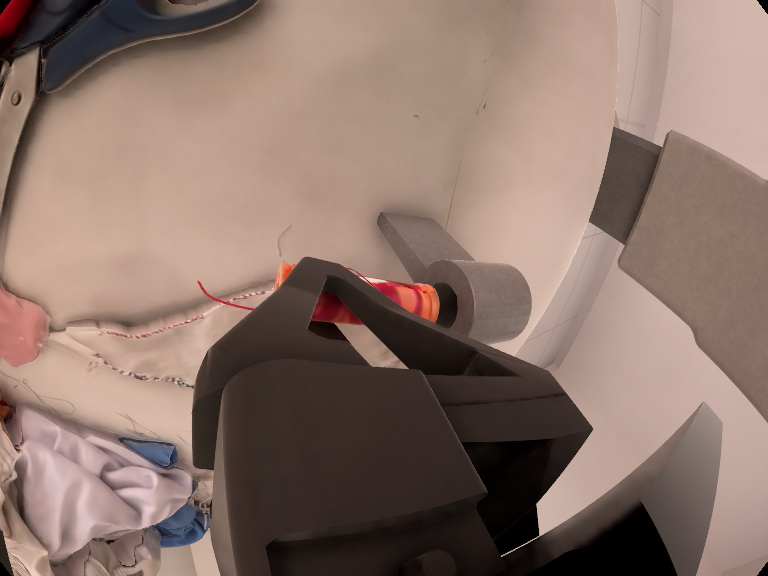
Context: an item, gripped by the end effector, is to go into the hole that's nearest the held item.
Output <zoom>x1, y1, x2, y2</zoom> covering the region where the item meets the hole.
<zoom>270, 200, 500, 430</zoom>
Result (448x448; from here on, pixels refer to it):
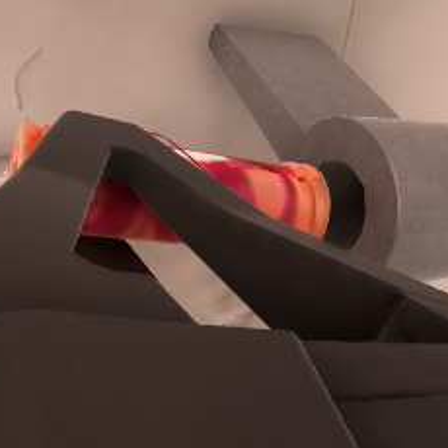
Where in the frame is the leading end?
x=306, y=210
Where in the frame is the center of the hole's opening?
x=333, y=206
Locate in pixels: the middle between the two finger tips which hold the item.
x=87, y=175
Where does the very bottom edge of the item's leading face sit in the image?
x=302, y=256
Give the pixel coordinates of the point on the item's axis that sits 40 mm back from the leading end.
x=121, y=188
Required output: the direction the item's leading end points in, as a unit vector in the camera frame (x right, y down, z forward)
[0.89, 0.13, 0.44]
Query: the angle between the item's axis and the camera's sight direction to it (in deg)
56 degrees
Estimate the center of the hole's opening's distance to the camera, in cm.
13.6 cm
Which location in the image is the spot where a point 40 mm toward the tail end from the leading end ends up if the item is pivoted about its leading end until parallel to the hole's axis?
x=124, y=220
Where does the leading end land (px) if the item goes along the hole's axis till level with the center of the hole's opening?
x=332, y=209
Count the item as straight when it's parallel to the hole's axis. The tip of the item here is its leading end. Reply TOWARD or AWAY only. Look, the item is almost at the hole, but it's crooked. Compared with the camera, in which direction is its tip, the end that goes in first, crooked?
TOWARD
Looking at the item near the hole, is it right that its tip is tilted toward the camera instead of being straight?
Yes
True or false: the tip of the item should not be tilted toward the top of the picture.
False
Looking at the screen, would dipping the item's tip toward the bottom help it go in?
No
